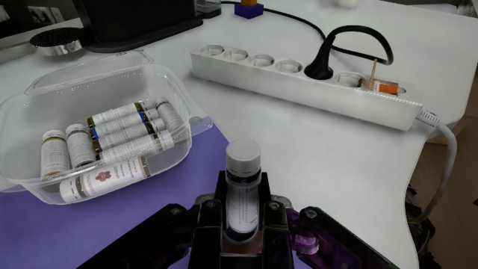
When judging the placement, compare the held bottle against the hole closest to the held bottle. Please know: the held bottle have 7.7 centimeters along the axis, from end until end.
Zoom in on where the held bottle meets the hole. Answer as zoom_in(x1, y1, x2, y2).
zoom_in(170, 139, 300, 269)
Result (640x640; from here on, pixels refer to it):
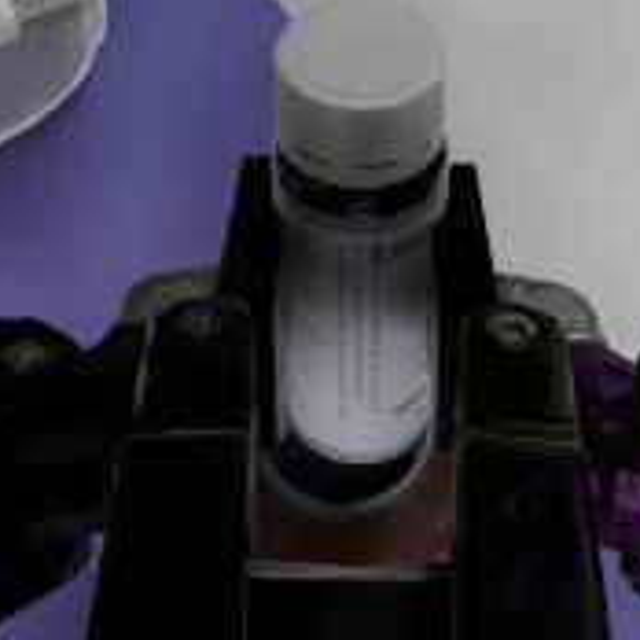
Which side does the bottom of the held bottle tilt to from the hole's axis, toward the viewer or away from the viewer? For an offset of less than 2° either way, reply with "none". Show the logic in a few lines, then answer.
Bottom at [359, 410]
50 mm back along its center line: [359, 198]
If it were straight, that would be at [363, 233]
The difference has a component of 36.6 px away from the viewer
At about 6.23 px/mm, that's 36.6 / 6.23 = 5.9 mm
Its top leans asin(5.9 / 50) = 7° that way, so its bottom points toward the viewer
So: toward
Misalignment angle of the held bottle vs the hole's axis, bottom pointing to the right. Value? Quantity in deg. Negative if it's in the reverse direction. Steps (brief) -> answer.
Bottom at [359, 410]
50 mm back along its center line: [359, 198]
If it were straight, that would be at [363, 233]
The difference has a component of 3.6 px to the left
At about 7.44 px/mm, that's 3.6 / 7.44 = 0.5 mm
Its top leans asin(0.5 / 50) = 1° that way, so its bottom points to the right
So: +1
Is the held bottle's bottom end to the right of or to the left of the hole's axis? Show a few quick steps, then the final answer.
Bottom at [359, 410], hole at [344, 419]
Gap along the axis ≈ 2.2 mm
Pushed straight in, it lands at [359, 416]
Its miss has a component of 14.4 px to the right
Scale that way ≈ 6.15 px/mm
Offset = 14.4 / 6.15 = 2.3 mm
So: right
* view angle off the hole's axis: 26°
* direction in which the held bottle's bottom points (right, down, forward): [0.01, 0.80, 0.61]
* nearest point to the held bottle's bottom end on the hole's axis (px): [344, 413]
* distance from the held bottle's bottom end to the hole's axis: 2.4 mm
